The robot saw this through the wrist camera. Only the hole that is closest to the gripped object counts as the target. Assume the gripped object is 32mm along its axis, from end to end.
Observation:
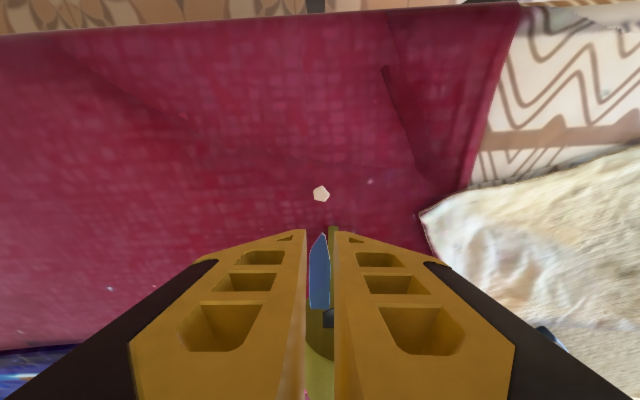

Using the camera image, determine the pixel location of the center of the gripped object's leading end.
(319, 307)

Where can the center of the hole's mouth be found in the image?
(339, 317)

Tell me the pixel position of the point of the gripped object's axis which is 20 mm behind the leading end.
(320, 261)

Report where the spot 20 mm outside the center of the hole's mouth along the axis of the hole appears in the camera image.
(342, 283)

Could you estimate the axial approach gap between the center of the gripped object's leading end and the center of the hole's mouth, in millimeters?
5.5

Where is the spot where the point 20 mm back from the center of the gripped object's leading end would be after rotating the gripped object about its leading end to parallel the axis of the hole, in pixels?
(319, 271)

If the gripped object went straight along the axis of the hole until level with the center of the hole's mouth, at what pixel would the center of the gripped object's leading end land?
(319, 316)

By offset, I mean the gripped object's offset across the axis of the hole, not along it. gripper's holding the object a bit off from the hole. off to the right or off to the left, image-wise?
to the left

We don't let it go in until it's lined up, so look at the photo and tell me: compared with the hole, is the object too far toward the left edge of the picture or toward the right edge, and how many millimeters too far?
Toward the left edge, 8.4 mm

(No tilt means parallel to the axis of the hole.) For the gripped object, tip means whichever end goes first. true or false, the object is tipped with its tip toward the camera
true

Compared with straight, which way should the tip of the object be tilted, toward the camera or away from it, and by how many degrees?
Away from the camera, 17°

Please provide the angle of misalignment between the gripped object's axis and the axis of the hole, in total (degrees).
17
